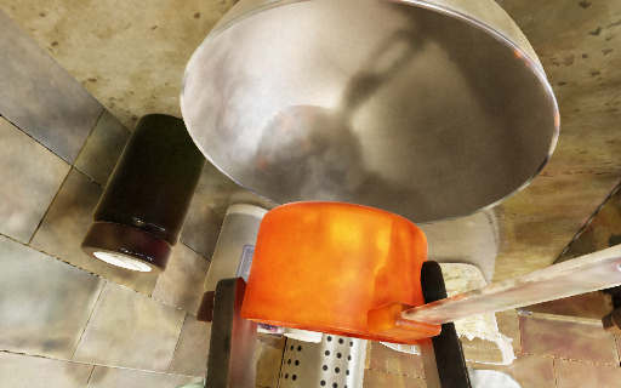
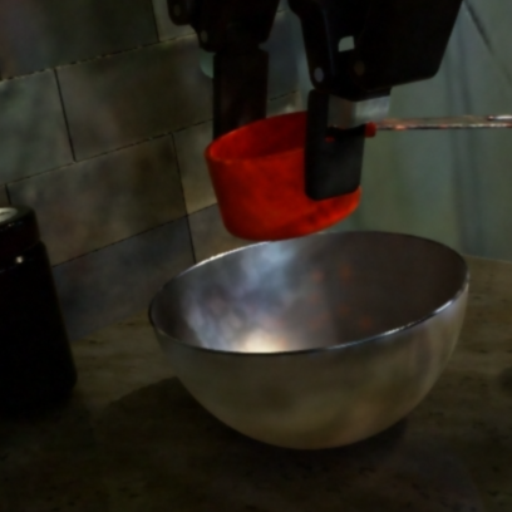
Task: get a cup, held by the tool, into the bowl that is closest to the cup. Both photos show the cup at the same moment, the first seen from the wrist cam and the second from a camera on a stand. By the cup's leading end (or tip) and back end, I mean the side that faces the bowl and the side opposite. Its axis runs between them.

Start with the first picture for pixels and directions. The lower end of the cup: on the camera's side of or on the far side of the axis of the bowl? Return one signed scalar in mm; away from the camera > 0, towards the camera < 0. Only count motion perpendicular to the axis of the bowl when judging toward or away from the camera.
0
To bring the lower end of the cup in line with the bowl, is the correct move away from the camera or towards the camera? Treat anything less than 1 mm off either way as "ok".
ok
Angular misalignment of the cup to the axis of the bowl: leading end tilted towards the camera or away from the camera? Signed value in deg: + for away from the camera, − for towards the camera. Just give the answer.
-6
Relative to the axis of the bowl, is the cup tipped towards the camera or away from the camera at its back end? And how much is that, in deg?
6 degrees away
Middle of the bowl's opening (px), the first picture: [353, 155]
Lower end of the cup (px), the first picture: [342, 227]
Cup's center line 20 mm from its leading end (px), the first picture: [335, 290]
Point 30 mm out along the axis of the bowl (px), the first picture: [341, 234]
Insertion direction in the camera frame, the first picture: [0.17, -0.88, 0.45]
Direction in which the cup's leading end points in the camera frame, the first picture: [0.14, -0.92, 0.36]
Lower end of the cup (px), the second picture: [293, 215]
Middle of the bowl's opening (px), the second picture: [303, 282]
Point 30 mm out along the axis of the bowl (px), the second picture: [292, 208]
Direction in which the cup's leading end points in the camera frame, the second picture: [0.26, 0.89, 0.38]
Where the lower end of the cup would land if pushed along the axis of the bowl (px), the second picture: [303, 283]
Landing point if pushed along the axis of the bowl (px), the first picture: [353, 155]
